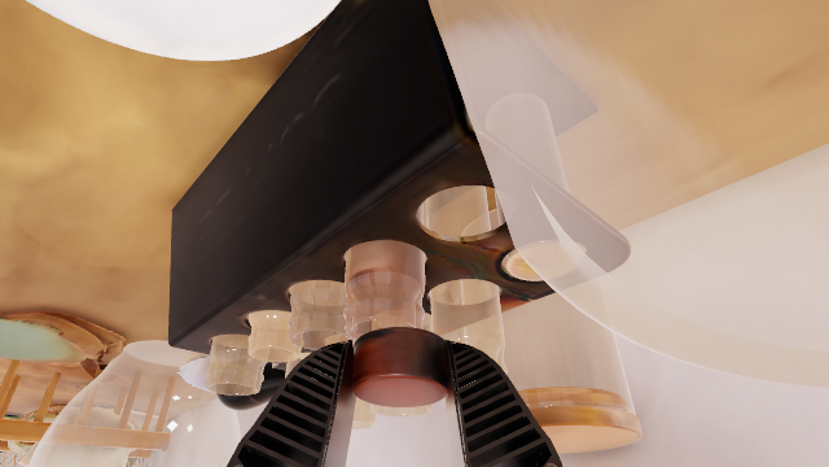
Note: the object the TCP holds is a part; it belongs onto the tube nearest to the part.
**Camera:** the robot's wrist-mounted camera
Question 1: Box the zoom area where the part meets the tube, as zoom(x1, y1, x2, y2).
zoom(310, 270, 490, 450)
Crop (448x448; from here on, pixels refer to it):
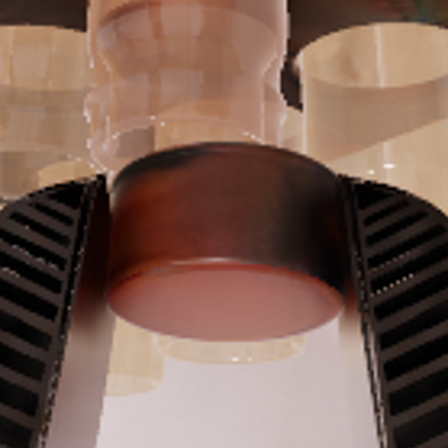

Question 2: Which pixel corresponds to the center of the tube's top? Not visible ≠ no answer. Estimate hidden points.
(184, 156)

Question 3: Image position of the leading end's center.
(229, 193)

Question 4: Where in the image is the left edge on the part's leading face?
(110, 189)

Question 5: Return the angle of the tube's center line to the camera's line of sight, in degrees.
69.5

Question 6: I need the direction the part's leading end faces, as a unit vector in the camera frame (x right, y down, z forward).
[0.01, -0.79, 0.61]

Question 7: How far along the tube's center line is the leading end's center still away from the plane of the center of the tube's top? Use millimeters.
6 mm

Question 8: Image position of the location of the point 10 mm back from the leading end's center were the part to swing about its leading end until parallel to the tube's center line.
(228, 270)

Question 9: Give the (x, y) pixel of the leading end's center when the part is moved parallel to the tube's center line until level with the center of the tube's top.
(229, 151)

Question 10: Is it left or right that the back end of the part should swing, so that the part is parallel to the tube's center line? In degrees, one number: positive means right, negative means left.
+1.7

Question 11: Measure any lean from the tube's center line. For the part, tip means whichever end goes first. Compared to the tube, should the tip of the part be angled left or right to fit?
Left.

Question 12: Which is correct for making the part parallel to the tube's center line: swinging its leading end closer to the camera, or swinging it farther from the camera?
Closer

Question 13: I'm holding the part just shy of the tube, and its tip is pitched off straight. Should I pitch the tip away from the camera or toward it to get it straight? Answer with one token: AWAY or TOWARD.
TOWARD

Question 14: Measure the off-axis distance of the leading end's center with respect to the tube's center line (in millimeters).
6
